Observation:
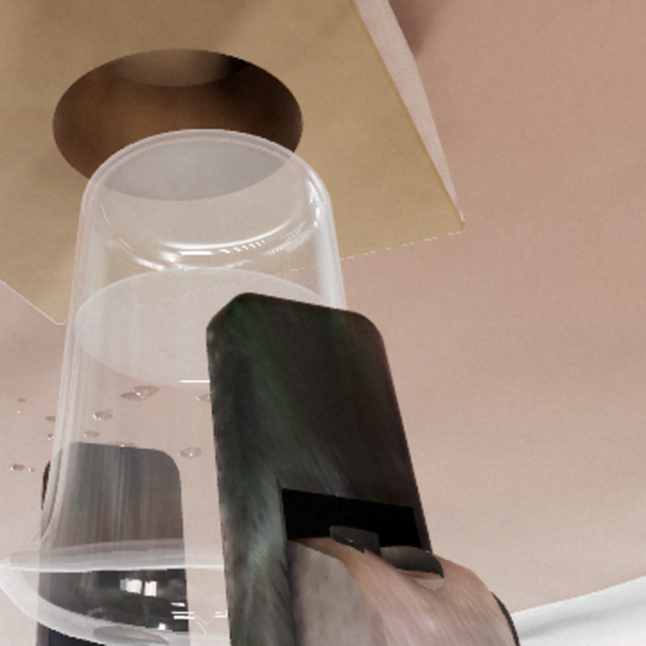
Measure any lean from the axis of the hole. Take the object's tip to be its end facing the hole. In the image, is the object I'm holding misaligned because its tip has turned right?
Yes
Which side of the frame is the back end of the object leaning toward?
Left
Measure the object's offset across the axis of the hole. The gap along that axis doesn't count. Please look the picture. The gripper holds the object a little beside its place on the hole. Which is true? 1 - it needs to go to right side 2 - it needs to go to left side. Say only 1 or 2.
2
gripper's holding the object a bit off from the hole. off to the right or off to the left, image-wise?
to the right
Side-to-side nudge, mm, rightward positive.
-4.9 mm
